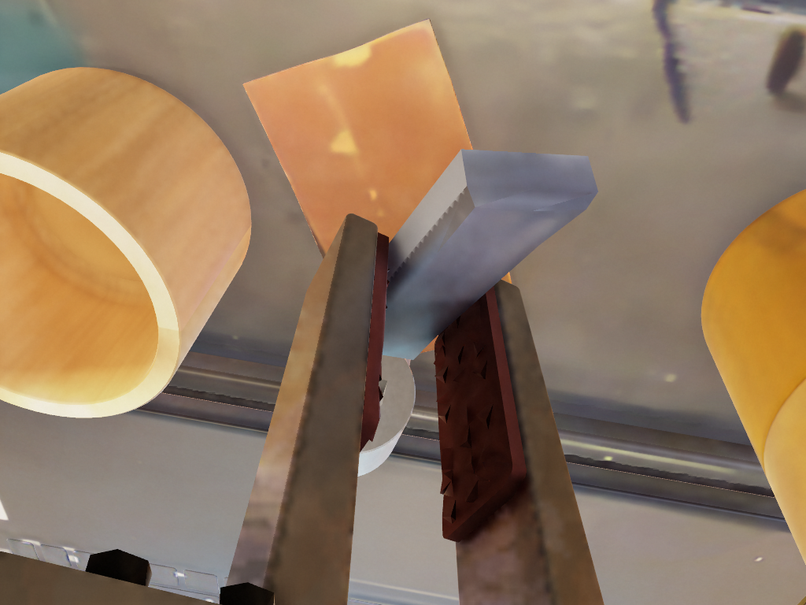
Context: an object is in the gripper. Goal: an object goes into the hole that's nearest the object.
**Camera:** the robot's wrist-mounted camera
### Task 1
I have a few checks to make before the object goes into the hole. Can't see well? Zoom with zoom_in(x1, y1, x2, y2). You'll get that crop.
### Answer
zoom_in(190, 20, 630, 460)
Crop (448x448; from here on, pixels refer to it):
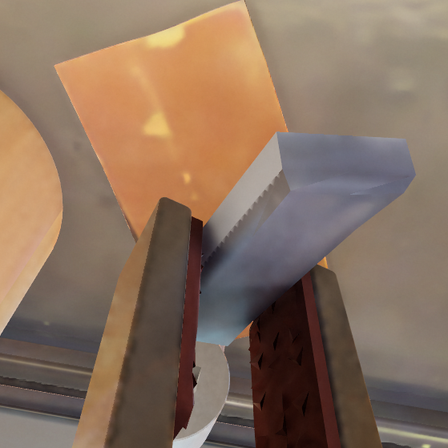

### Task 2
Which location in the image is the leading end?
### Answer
(189, 325)

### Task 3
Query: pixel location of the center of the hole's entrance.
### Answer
(165, 375)

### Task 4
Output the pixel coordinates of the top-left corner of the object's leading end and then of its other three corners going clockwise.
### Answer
(146, 300), (227, 312), (230, 350), (147, 340)

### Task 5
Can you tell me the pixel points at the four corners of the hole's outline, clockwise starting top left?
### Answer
(137, 351), (201, 367), (193, 399), (128, 384)

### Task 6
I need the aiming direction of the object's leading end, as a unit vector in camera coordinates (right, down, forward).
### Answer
[-0.43, 0.46, 0.77]

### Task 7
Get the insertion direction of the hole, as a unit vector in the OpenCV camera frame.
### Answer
[-0.13, 0.42, 0.90]

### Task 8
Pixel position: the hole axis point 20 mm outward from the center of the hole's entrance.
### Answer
(169, 350)

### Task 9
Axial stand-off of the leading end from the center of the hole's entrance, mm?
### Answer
54.9 mm

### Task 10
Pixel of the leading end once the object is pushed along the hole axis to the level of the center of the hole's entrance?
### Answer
(170, 402)

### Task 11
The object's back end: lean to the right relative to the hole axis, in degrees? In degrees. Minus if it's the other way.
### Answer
17.0

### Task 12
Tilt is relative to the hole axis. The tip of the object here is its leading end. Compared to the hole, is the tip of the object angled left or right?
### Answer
Left.

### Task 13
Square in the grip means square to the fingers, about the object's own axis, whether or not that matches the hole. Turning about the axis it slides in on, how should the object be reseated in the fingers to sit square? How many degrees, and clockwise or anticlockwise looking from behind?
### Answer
14.9 degrees clockwise

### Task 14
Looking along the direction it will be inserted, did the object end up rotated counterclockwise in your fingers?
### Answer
Yes

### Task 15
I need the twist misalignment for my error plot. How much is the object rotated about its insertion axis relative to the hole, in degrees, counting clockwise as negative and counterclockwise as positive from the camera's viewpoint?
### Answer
15.1°

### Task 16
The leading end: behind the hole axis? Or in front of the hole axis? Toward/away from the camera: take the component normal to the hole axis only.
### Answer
in front

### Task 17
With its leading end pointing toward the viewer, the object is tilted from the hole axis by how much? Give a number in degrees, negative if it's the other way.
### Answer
8.4

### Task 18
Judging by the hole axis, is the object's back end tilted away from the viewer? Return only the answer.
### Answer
yes

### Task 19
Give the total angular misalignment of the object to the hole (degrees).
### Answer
18.9
